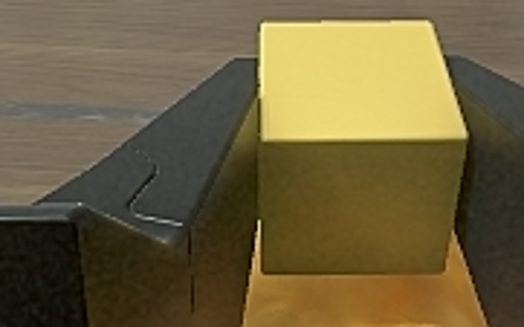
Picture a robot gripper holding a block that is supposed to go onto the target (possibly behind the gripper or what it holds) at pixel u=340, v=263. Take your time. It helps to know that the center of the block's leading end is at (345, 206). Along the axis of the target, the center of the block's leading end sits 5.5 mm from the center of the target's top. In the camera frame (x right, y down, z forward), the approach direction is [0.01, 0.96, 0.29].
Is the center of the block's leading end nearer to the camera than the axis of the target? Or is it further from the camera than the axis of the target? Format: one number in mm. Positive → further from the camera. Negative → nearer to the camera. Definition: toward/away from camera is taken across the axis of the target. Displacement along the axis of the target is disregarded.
5.8

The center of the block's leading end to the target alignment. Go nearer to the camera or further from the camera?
nearer

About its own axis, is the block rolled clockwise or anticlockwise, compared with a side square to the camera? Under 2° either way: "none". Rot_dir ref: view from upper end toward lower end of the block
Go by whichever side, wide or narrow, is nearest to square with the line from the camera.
anticlockwise

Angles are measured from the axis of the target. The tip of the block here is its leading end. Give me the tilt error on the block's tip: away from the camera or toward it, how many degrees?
Away from the camera, 15°

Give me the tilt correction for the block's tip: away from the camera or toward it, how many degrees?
Toward the camera, 15°

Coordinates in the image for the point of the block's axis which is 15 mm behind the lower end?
(350, 129)

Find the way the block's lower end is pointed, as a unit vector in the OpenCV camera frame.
[0.00, 0.84, 0.54]

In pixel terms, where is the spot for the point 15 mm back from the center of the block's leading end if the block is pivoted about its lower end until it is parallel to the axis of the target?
(347, 112)

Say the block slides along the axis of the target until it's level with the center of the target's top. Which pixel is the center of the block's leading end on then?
(345, 239)

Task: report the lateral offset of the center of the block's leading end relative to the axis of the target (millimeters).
5.8 mm
